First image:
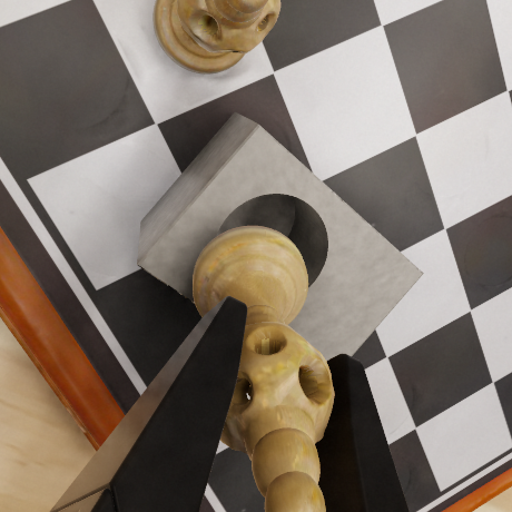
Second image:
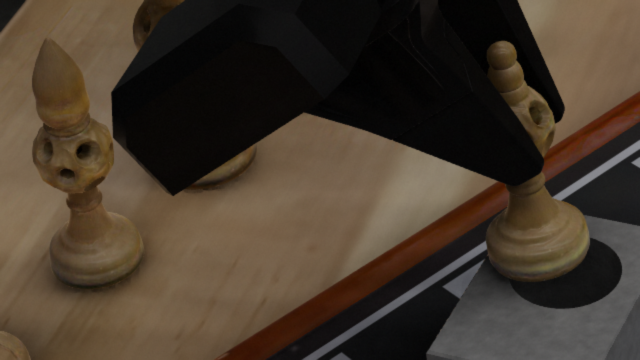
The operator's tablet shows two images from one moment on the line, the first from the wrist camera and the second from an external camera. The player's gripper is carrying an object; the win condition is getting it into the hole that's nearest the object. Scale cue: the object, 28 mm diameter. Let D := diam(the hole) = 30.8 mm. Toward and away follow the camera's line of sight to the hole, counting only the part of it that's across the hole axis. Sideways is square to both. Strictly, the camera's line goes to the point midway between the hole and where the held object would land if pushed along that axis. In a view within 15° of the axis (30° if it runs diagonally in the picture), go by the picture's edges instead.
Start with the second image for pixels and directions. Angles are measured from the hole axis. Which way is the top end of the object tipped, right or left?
It's tipped left.
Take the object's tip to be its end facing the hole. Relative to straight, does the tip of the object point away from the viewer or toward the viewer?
toward
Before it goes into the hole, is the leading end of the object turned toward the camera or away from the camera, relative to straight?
toward
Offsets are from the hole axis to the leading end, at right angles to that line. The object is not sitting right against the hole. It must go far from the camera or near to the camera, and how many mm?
Near to the camera, by 5.0 mm.
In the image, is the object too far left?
Yes
